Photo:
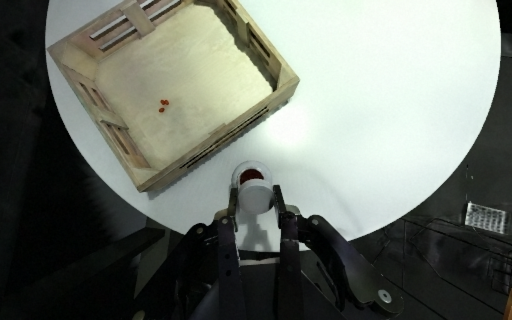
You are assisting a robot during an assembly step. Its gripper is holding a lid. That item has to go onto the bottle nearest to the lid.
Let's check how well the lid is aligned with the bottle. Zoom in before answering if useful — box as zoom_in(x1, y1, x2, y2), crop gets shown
zoom_in(220, 140, 320, 240)
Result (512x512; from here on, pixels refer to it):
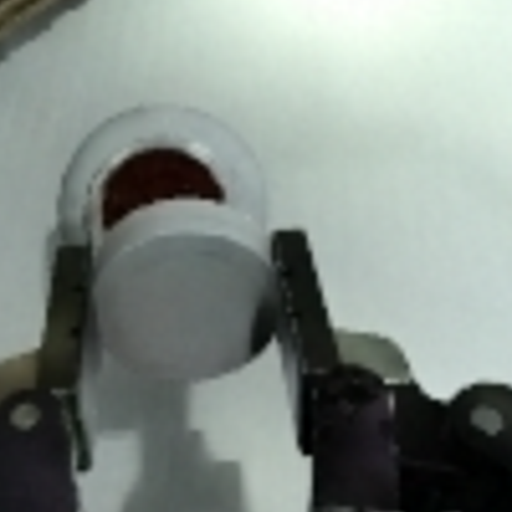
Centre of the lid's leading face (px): (185,275)
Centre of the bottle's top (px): (160,214)
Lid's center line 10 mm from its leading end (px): (186,307)
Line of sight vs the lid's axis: 39°
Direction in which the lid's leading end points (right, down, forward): [-0.03, -0.45, 0.89]

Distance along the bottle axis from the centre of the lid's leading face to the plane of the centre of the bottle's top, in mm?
Hard to tell when looking along the axis: about 9 to 28 mm. A side view would settle it.
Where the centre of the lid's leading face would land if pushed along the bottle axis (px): (185,268)

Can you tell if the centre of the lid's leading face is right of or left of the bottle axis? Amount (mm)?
Right, 5.7 mm

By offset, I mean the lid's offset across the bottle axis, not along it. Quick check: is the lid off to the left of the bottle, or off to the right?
It's off to the right.

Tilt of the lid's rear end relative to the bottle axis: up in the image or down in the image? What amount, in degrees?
Down, 32°

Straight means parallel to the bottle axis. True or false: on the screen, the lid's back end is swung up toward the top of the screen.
False

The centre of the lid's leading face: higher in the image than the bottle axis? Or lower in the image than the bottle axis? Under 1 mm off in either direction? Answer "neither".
Lower

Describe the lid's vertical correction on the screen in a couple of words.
Move it up
